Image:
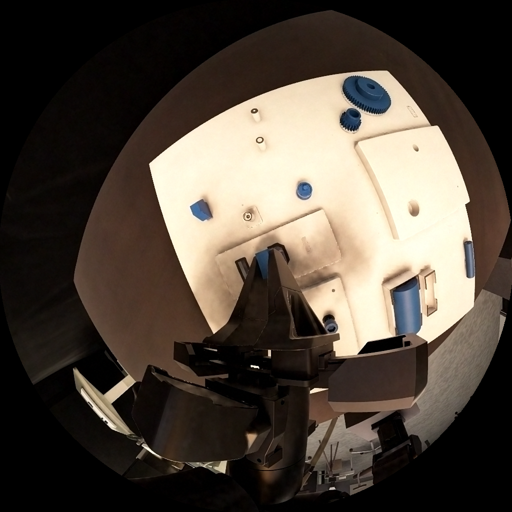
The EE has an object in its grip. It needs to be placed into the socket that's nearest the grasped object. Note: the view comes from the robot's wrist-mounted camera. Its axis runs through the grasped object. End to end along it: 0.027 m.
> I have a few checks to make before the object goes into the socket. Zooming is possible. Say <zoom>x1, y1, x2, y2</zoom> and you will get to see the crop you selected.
<zoom>220, 200, 320, 300</zoom>
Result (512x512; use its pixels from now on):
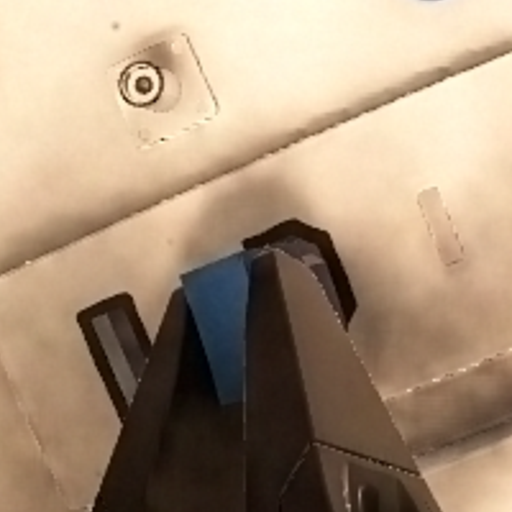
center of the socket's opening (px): (304, 284)
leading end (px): (318, 302)
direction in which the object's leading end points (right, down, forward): [0.60, -0.14, 0.78]
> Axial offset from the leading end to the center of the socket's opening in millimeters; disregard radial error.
Unclear when looking along the axis: probably 0 to 18 mm. A look from the side would help.
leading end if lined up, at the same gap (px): (299, 291)
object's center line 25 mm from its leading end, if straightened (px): (306, 327)
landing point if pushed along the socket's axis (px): (321, 294)
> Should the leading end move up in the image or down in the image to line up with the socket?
up
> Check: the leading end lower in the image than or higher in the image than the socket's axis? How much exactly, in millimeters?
lower, 1.8 mm
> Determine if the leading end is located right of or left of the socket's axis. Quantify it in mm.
right, 3.3 mm
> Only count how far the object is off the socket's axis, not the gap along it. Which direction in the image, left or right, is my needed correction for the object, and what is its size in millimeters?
Left, 3.3 mm
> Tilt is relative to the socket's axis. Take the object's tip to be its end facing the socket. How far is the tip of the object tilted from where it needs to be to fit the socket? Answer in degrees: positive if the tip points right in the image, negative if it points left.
+25.0°
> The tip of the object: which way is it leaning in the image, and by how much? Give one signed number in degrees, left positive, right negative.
-25.0°
